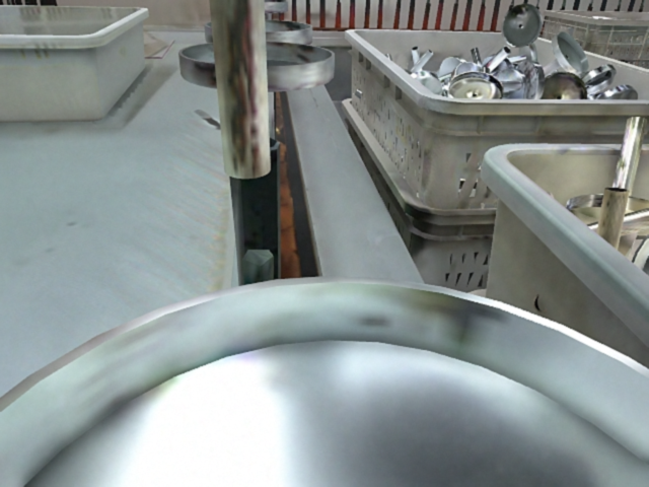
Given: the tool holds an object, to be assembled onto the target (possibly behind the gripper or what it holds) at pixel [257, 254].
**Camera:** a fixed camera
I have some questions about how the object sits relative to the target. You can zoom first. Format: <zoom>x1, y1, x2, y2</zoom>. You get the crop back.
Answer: <zoom>140, 60, 380, 300</zoom>
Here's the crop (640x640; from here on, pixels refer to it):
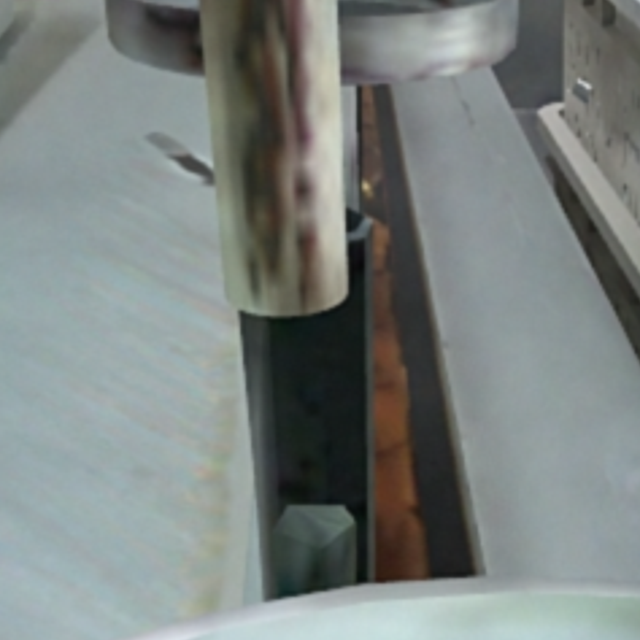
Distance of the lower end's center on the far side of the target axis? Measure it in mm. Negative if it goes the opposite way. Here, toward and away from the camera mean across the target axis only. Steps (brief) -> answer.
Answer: Lower end at (286, 292), target at (313, 519)
Gap along the axis ≈ 22.3 mm
Pushed straight on, it lands at (296, 483)
Its miss has a component of 36.0 px farther from the camera
Scale that way ≈ 4.62 px/mm
Offset = 36.0 / 4.62 = 7.8 mm
Final answer: 7.8
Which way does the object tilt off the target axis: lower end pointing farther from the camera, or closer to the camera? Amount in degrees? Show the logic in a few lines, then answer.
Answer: If it were straight, the object would be seen about 69° from end-on
It's seen about 68° from end-on
Its upper end leans 69 - 68 = 1° closer to the camera, so its lower end points farther from the camera
Final answer: farther, 1 degree
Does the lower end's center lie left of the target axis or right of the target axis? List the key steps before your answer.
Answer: Lower end at (286, 292), target at (313, 519)
Gap along the axis ≈ 22.3 mm
Pushed straight on, it lands at (296, 483)
Its miss has a component of 14.8 px left
Scale that way ≈ 9.4 px/mm
Offset = 14.8 / 9.4 = 1.6 mm
Final answer: left
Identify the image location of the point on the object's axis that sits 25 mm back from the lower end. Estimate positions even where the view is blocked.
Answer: (270, 38)
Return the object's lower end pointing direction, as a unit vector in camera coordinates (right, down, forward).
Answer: [-0.02, 0.86, 0.52]
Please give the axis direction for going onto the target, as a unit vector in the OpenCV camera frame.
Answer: [-0.03, 0.87, 0.49]
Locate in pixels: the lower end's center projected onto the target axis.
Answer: (304, 320)
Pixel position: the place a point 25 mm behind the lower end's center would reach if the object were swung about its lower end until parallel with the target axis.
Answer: (274, 36)
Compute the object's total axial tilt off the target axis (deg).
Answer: 2 degrees
